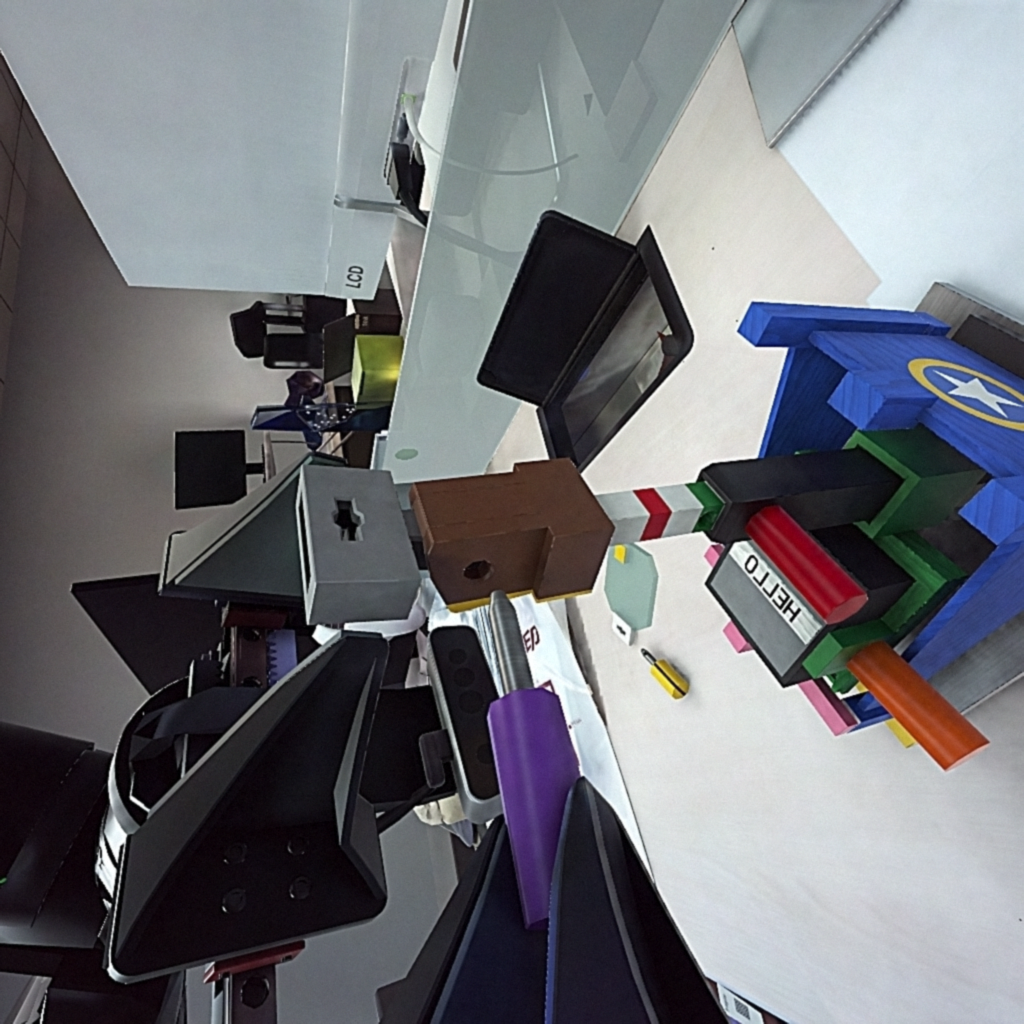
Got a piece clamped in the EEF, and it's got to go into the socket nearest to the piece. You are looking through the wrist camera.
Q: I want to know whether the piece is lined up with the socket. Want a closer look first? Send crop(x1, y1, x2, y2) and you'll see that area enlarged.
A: crop(390, 490, 630, 730)
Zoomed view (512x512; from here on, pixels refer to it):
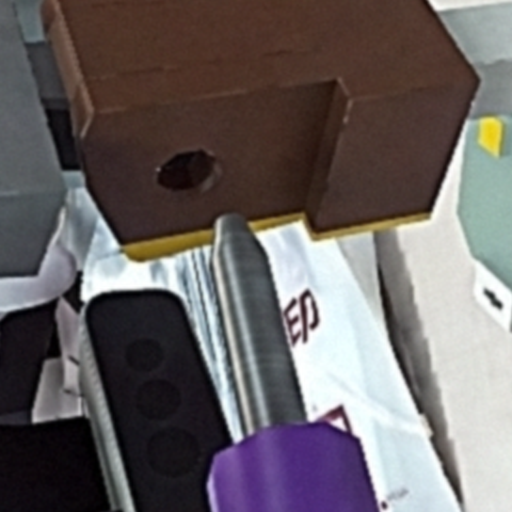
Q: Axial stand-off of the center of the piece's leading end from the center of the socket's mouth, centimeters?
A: 1.11 cm
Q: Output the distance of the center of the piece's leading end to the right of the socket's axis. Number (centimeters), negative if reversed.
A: 0.26
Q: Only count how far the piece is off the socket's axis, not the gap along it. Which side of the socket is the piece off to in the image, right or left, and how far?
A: Right, 2.6 mm
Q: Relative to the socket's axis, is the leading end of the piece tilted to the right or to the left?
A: right
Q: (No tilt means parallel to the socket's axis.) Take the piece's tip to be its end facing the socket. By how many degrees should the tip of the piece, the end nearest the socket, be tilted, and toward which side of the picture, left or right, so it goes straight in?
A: 8° to the left
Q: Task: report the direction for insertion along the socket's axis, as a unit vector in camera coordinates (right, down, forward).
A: [-0.33, -0.66, 0.67]
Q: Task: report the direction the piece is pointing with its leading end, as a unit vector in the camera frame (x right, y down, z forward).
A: [-0.20, -0.70, 0.69]
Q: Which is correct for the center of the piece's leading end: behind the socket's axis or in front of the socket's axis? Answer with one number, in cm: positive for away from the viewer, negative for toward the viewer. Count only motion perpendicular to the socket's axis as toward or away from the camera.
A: -0.31
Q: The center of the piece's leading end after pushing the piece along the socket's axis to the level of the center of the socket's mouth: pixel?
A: (201, 153)
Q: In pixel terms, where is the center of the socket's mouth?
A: (187, 175)
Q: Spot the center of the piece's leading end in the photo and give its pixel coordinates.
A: (229, 221)
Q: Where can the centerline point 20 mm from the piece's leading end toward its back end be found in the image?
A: (263, 371)
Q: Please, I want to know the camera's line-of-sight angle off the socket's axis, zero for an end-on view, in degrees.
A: 52
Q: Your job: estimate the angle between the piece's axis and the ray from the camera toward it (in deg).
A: 54
